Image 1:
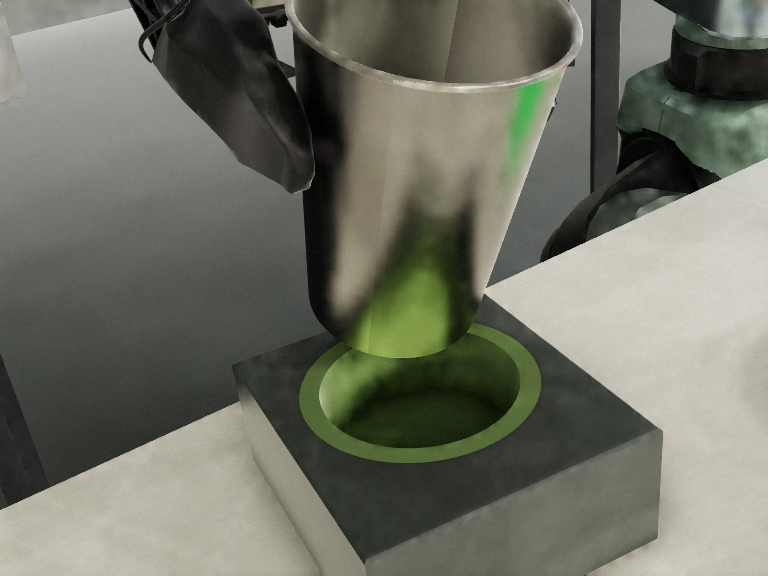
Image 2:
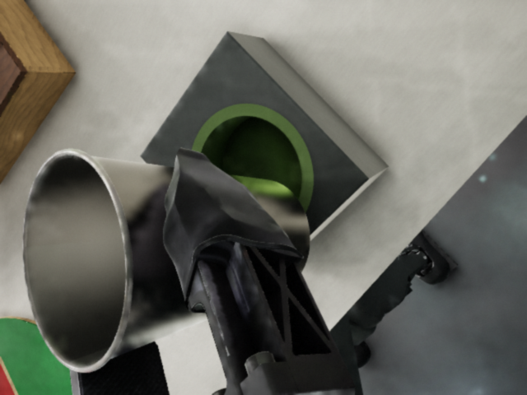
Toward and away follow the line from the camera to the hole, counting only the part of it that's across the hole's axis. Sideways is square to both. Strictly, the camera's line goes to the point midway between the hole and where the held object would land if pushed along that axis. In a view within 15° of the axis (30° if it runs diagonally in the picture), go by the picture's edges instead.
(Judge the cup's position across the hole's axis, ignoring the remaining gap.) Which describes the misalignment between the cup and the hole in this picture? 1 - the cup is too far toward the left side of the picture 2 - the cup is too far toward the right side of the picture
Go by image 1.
1
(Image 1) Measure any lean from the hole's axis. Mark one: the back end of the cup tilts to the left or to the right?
right
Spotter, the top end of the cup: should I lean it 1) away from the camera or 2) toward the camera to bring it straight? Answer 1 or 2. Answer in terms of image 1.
1
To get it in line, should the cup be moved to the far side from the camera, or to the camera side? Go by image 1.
To the camera side, 25 mm.
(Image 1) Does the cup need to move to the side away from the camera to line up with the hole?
No
